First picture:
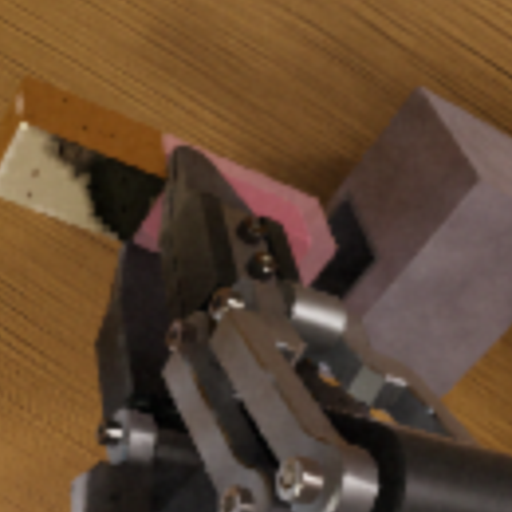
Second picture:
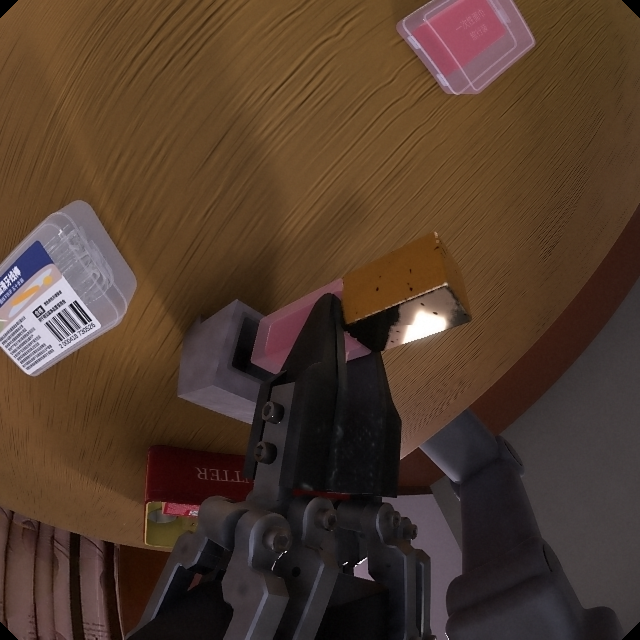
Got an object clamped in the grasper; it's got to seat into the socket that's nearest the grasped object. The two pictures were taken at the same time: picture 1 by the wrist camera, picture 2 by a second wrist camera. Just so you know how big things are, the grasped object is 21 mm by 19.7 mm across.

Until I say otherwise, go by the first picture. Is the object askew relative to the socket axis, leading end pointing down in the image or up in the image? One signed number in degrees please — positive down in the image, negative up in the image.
1
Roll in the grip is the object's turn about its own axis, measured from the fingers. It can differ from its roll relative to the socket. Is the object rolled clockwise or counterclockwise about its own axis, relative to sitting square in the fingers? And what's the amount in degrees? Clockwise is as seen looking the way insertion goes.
0 degrees
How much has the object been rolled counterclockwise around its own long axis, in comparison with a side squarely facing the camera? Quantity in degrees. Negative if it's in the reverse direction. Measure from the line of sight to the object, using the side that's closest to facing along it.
-30
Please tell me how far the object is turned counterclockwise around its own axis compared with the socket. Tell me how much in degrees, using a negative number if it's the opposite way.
0
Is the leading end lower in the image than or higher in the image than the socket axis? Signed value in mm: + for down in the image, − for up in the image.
0
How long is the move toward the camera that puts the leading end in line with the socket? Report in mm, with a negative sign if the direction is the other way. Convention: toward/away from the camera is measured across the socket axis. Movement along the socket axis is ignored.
-2
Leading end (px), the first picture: [306, 251]
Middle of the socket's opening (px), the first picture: [333, 260]
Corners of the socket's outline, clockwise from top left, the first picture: [347, 197], [375, 258], [319, 326], [297, 261]
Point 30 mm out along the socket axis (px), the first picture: [235, 222]
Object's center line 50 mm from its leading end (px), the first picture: [129, 180]
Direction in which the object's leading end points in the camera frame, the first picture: [0.84, 0.31, 0.45]
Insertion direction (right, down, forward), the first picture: [0.84, 0.30, 0.46]
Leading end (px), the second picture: [272, 349]
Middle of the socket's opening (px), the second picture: [259, 351]
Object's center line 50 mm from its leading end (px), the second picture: [369, 310]
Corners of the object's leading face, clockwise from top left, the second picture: [259, 318], [292, 338], [285, 380], [248, 362]
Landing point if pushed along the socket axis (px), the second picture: [259, 354]
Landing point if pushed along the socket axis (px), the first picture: [336, 263]
